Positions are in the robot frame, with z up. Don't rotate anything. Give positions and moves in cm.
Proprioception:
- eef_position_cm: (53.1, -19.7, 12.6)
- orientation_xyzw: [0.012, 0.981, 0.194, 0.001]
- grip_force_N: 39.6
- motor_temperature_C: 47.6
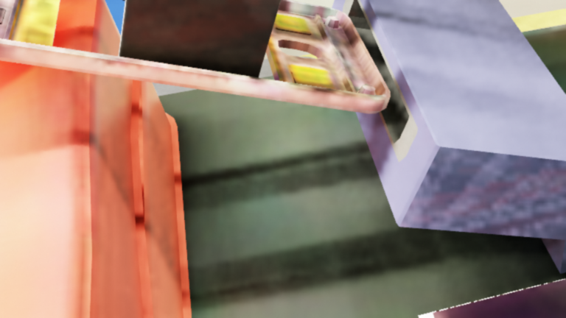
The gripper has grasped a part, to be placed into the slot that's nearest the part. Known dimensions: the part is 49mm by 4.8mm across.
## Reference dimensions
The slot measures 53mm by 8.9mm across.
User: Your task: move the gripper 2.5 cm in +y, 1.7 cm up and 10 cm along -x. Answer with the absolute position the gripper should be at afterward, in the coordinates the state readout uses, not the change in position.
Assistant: (43.1, -17.2, 14.3)
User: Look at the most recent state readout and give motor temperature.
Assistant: 47.6 C
